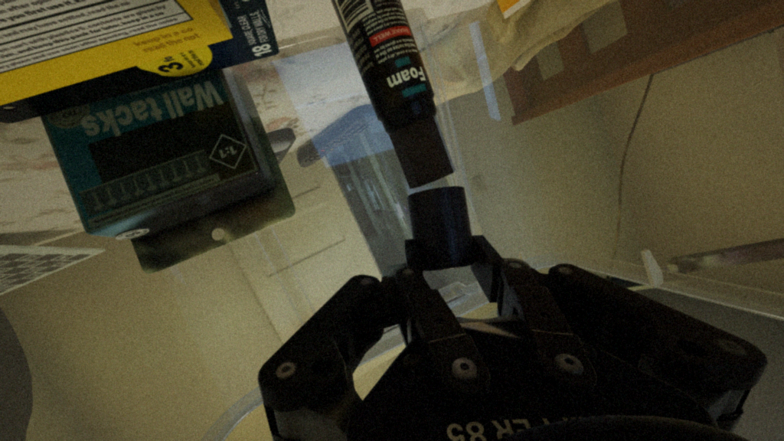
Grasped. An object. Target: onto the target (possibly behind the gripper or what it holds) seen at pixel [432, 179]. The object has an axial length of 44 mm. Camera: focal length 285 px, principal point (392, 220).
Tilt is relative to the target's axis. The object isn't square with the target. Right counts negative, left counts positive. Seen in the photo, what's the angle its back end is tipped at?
12°
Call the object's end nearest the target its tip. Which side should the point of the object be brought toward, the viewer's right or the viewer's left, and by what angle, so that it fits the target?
The viewer's left, 12°
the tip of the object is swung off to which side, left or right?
right
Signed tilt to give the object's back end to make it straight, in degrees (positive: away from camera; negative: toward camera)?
+16°
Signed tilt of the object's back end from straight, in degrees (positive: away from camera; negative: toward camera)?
-16°
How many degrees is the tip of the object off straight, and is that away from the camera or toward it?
16°, away from the camera
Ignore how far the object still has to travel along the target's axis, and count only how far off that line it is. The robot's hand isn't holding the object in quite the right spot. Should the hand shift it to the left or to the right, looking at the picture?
It should shift it to the right.
